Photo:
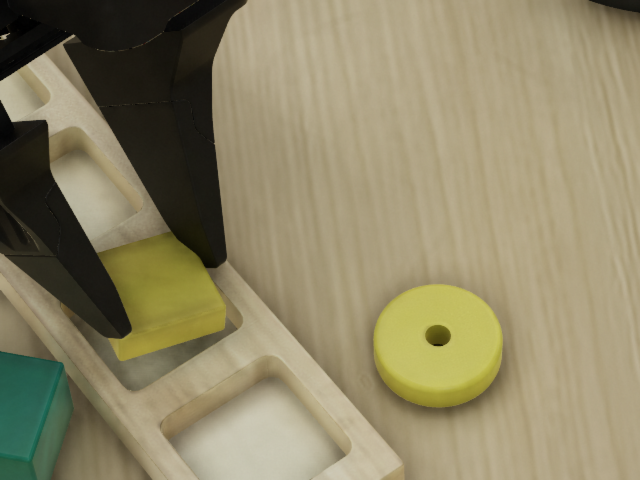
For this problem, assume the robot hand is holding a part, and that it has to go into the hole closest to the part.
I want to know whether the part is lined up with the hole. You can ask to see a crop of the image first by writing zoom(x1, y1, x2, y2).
zoom(0, 140, 310, 450)
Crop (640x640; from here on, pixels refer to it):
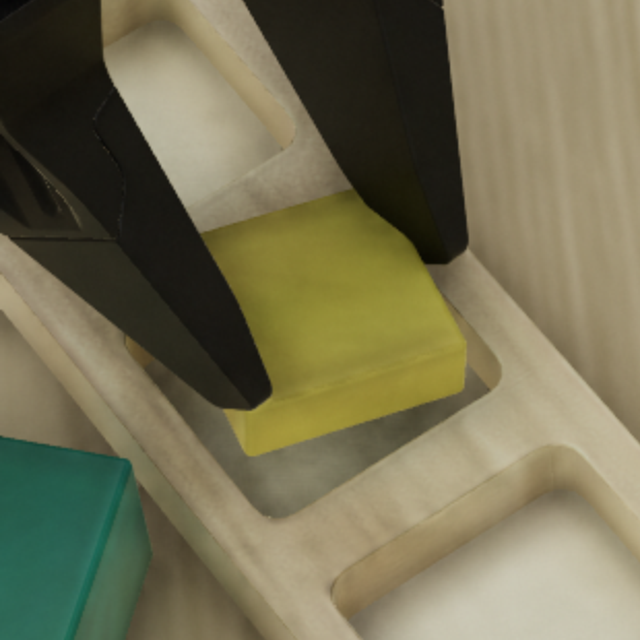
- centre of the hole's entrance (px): [312, 354]
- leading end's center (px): [313, 342]
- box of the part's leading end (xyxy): [162, 228, 466, 462]
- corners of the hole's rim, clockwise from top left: [112, 331], [352, 187], [514, 376], [270, 528]
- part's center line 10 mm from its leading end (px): [314, 295]
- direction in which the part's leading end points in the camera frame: [-0.07, 0.65, 0.75]
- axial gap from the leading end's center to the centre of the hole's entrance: 0.0036 m
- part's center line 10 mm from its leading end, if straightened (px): [306, 301]
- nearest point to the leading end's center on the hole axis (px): [310, 339]
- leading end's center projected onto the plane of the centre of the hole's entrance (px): [316, 357]
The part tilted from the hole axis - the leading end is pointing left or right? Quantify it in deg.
left, 7 degrees
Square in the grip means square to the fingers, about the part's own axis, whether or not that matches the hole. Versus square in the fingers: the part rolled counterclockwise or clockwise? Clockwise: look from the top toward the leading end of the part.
clockwise
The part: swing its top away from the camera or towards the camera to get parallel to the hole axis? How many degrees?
towards, 5 degrees
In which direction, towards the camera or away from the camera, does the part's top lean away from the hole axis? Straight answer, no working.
away
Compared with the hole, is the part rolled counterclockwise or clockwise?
clockwise
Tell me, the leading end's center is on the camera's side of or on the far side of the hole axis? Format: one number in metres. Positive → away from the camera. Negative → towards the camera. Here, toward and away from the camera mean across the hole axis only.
-0.0006
